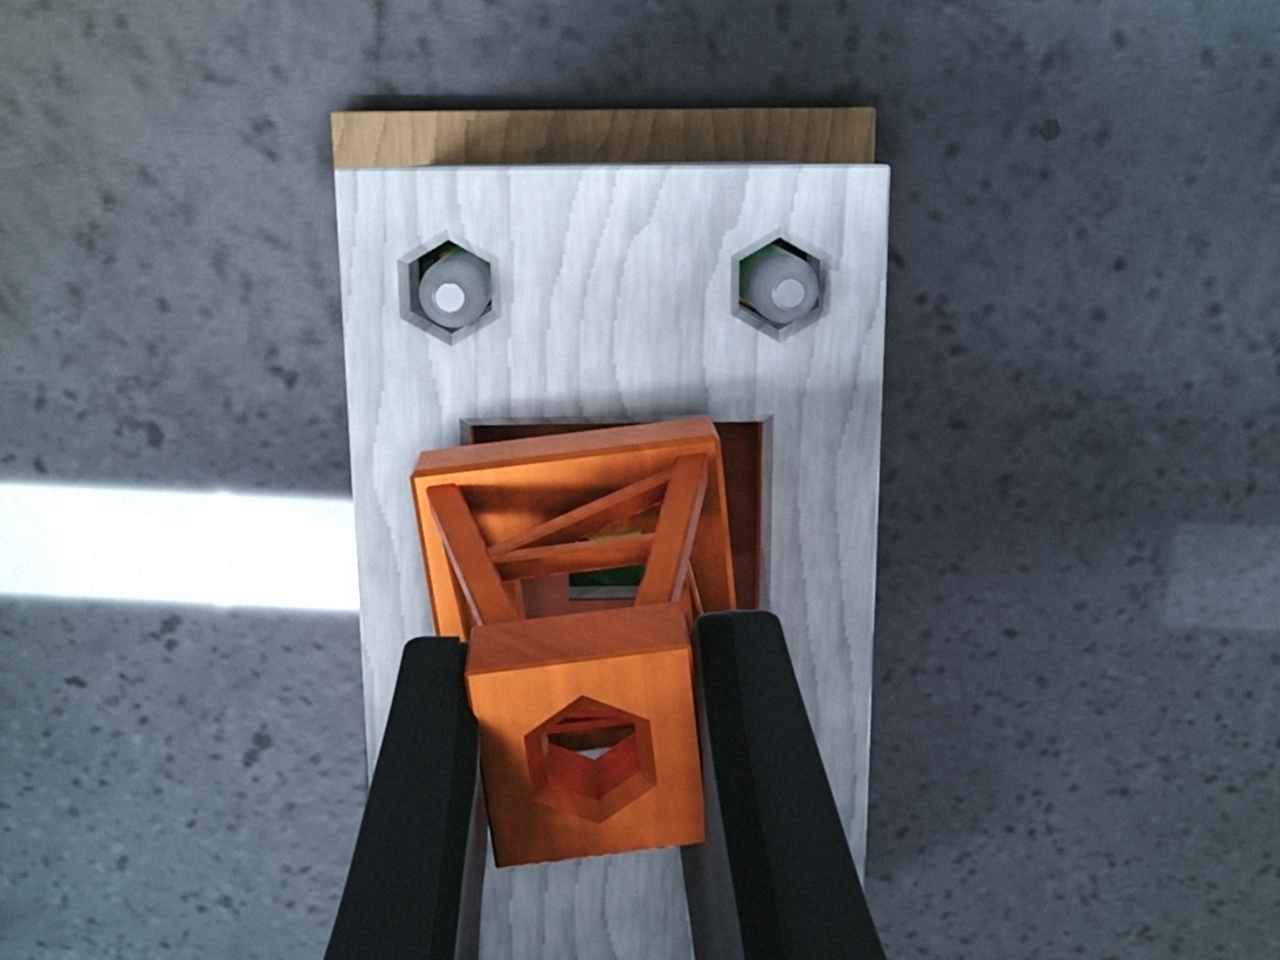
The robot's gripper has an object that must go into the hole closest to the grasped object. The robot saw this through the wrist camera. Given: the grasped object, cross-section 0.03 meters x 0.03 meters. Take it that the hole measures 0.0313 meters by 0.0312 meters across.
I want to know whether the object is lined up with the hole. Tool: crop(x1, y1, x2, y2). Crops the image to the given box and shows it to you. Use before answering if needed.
crop(180, 210, 770, 800)
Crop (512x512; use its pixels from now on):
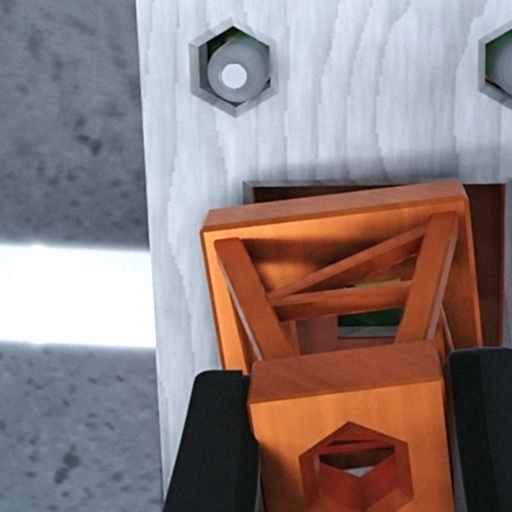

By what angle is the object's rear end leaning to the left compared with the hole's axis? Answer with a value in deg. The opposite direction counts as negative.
-1

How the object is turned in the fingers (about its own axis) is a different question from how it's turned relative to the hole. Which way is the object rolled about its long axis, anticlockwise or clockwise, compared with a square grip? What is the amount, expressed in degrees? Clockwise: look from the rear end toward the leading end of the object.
7 deg anticlockwise

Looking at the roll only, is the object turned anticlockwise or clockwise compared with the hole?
Anticlockwise

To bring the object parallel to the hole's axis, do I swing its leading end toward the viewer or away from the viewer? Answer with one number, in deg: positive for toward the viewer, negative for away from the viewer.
-3

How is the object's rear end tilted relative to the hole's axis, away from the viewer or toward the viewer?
Away

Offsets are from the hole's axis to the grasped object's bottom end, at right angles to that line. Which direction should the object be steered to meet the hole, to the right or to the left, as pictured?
It should be steered to the right.

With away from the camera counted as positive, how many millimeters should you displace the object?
1 mm

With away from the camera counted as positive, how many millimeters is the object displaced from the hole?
-1 mm
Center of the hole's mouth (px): (380, 309)
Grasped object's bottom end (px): (348, 312)
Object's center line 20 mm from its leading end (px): (352, 380)
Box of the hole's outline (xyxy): [246, 180, 511, 431]
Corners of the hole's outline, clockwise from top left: (246, 184), (511, 180), (507, 426), (255, 431)
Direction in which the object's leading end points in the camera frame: [-0.06, -0.29, 0.95]
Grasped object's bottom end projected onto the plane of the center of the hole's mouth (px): (348, 301)
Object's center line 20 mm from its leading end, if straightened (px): (348, 369)
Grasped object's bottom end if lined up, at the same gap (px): (381, 320)
